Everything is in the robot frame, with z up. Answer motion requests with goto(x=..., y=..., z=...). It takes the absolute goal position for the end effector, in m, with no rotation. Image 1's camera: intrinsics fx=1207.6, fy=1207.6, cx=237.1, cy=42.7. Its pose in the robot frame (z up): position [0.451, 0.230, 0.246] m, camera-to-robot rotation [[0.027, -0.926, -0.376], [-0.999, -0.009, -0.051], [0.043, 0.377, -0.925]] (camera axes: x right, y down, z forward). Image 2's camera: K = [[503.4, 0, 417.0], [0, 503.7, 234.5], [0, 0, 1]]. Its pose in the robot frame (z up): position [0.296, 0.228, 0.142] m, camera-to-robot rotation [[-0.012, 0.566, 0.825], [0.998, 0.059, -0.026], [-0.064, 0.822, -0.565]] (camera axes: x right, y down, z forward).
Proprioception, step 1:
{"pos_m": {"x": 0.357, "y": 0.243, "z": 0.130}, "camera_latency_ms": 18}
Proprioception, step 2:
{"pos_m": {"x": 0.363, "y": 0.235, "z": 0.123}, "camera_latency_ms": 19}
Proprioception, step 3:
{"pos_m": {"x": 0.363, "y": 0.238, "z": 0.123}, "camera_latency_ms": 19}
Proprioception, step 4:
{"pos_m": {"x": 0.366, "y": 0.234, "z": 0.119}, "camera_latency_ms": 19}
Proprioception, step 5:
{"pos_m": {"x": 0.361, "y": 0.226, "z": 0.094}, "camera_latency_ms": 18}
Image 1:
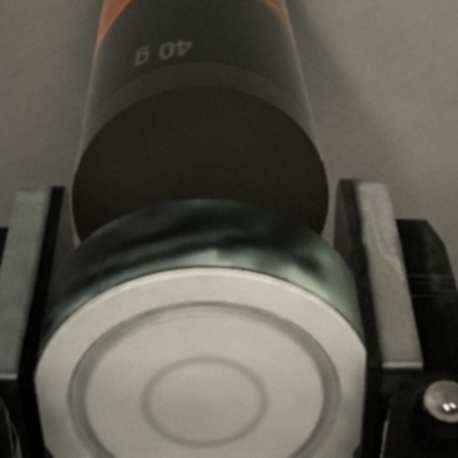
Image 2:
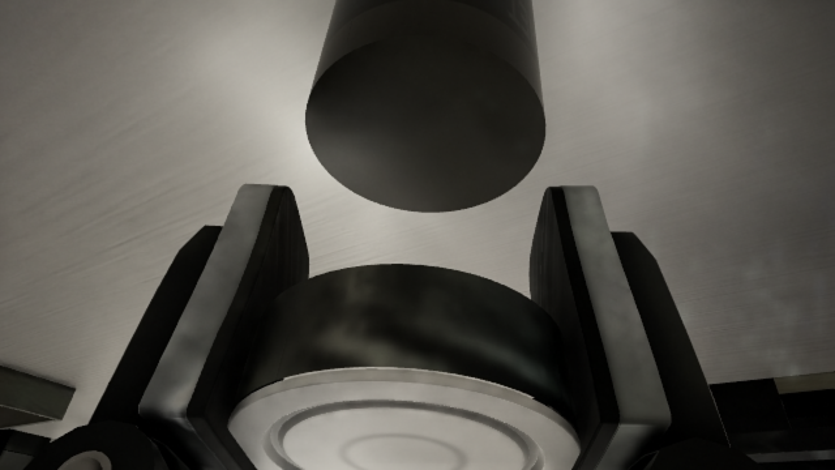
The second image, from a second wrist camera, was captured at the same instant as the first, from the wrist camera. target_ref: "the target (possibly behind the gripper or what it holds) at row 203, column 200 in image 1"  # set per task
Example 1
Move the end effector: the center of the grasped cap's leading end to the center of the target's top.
goto(x=0.358, y=0.226, z=0.057)
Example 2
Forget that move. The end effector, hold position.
goto(x=0.361, y=0.226, z=0.094)
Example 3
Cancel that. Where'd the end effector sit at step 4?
{"x": 0.366, "y": 0.234, "z": 0.119}
